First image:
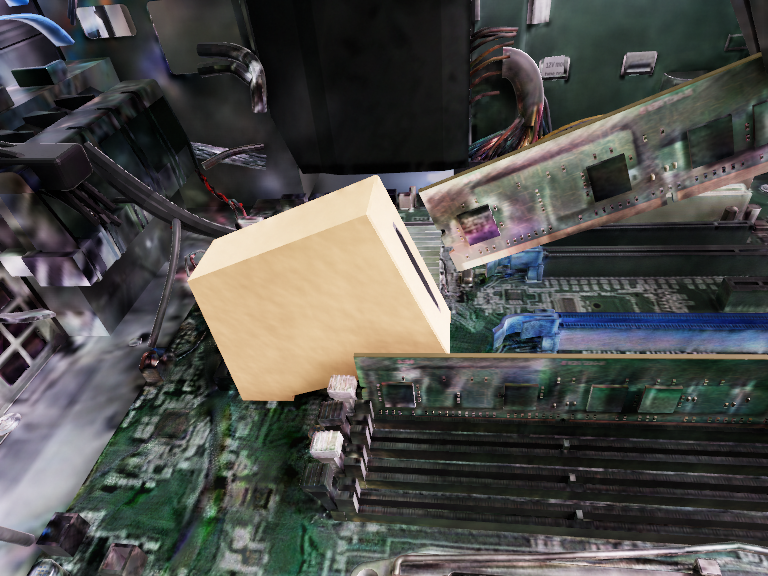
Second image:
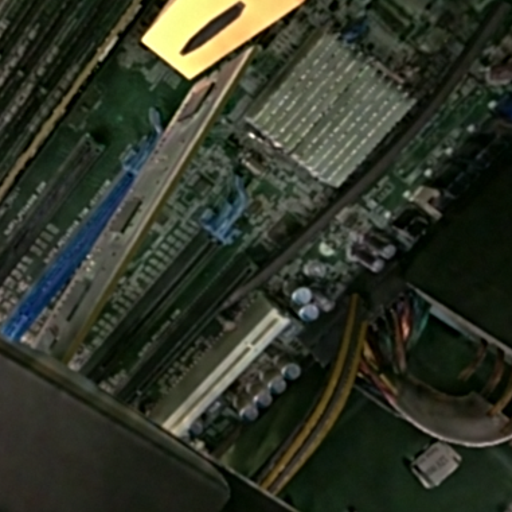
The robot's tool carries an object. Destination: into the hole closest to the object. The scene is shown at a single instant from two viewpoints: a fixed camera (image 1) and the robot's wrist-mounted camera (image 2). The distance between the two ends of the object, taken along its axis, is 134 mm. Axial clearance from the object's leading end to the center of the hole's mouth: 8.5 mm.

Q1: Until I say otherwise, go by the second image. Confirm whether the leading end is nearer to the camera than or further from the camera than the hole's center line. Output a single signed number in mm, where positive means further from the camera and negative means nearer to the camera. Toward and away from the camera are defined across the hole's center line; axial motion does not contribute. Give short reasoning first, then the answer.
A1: The second image: leading end at [223, 68], hole at [207, 32]
The first image: leading end at [439, 233], hole at [418, 270]
Let g be the gap along the axis, d the offset away from the second image's camera, and s the offset to the right in the second image
s ≈ 8.8 mm
In the second image it looks 5.1 mm out along the axis: 0.84 g + 0.55 d - 0.02 s = 5.1
In the first image it looks -8.7 mm across the axis (down is positive): 0.68 d - 0.73 s = -8.7
Solving: g = 8.5 mm, d = -3.3 mm
So: -3.3
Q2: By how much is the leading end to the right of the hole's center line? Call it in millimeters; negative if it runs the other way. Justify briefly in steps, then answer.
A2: Leading end at [223, 68], hole at [207, 32]
Gap along the axis ≈ 8.5 mm
Pushed straight in, it lands at [239, 43]
Its miss has a component of 32.6 px to the right
Scale that way ≈ 3.69 px/mm
Offset = 32.6 / 3.69 = 8.8 mm
So: 8.8
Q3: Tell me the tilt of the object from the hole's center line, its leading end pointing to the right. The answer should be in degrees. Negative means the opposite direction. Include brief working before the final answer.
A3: Leading end at [223, 68]
50 mm back along its center line: [125, 227]
If it were straight, that would be at [120, 224]
The difference has a component of 5.8 px to the right
At about 4.04 px/mm, that's 5.8 / 4.04 = 1.4 mm
Its back end leans asin(1.4 / 50) = 2° that way, so its leading end points to the left
So: -2
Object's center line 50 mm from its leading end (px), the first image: [616, 168]
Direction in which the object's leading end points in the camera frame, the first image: [-0.89, 0.30, 0.34]
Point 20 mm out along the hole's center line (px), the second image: [169, 89]
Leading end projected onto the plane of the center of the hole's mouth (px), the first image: [413, 241]
